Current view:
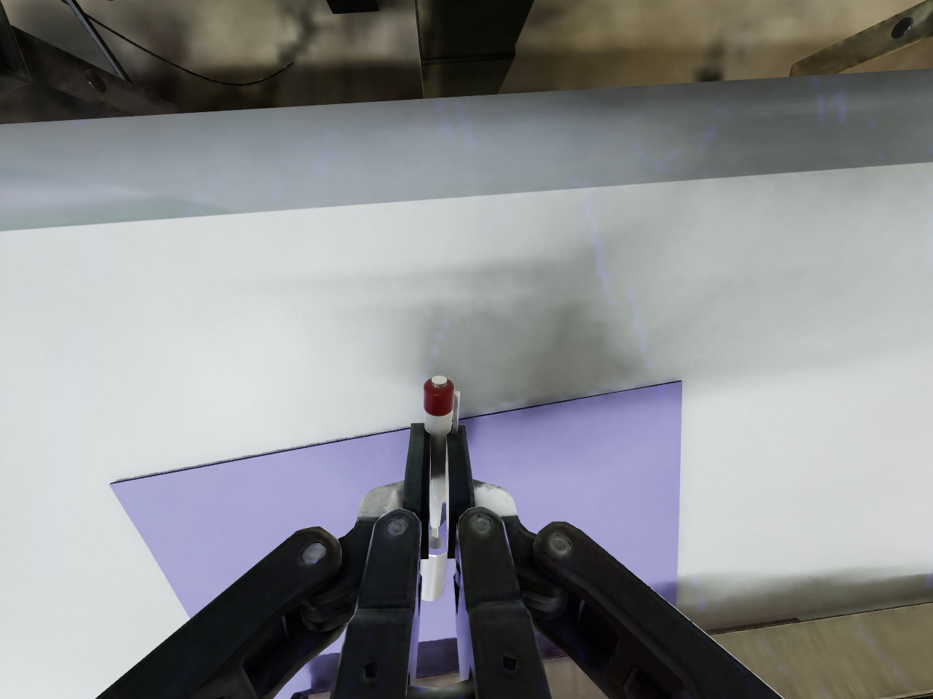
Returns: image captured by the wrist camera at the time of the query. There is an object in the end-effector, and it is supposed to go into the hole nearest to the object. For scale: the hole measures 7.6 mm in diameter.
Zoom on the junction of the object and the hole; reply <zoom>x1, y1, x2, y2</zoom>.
<zoom>360, 460, 500, 600</zoom>
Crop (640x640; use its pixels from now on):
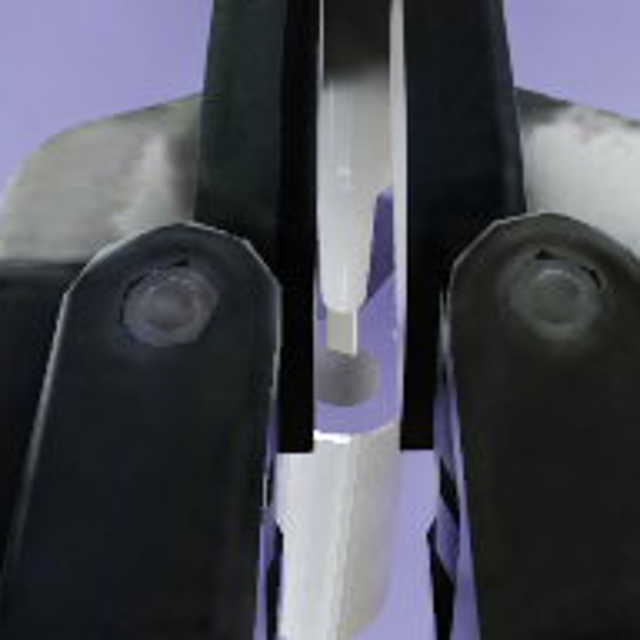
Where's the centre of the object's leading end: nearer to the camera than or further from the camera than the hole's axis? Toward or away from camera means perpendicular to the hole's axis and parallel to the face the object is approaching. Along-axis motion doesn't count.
Nearer
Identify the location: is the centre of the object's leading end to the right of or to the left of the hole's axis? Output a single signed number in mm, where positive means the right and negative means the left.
-0.2
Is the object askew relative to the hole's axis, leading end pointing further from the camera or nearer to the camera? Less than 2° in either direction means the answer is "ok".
Further
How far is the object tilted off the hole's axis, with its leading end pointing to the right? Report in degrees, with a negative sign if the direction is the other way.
3
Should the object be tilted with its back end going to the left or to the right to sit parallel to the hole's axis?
Right
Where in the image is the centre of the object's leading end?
(342, 347)
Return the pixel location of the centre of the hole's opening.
(342, 374)
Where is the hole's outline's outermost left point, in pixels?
(303, 370)
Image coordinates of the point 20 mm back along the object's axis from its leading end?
(346, 202)
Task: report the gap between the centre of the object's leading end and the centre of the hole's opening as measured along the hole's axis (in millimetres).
9.3 mm
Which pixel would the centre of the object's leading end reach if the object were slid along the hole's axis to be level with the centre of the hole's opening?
(333, 424)
